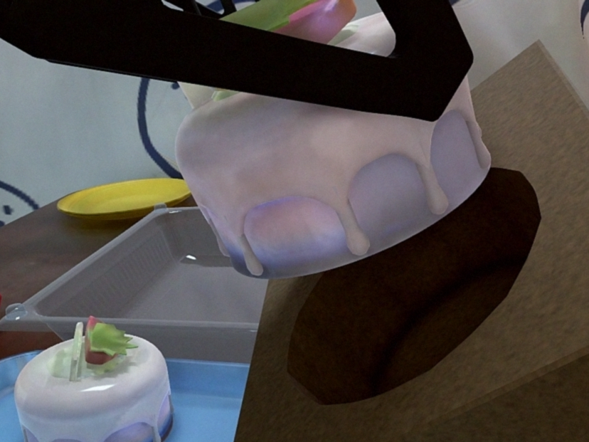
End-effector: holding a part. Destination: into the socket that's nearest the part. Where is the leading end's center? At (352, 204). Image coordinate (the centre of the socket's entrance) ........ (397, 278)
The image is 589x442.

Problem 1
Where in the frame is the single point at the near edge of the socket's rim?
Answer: (460, 346)
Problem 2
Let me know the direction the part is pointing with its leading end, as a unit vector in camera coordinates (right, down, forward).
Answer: [0.43, 0.83, 0.35]
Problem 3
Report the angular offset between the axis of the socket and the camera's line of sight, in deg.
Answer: 62 deg
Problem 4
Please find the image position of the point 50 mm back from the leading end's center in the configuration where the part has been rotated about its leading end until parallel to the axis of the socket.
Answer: (205, 54)
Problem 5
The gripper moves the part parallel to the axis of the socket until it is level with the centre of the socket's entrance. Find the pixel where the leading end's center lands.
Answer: (388, 241)
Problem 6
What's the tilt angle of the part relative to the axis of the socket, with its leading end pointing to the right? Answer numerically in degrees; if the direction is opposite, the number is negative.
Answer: -20
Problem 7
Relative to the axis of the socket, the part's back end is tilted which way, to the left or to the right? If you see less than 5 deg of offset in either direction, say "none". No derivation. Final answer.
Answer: Right
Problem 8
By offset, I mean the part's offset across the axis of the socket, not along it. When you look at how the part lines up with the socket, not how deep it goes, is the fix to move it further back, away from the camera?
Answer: No
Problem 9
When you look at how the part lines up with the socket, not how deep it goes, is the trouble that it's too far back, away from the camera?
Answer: Yes
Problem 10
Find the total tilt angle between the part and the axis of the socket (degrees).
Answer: 20 deg
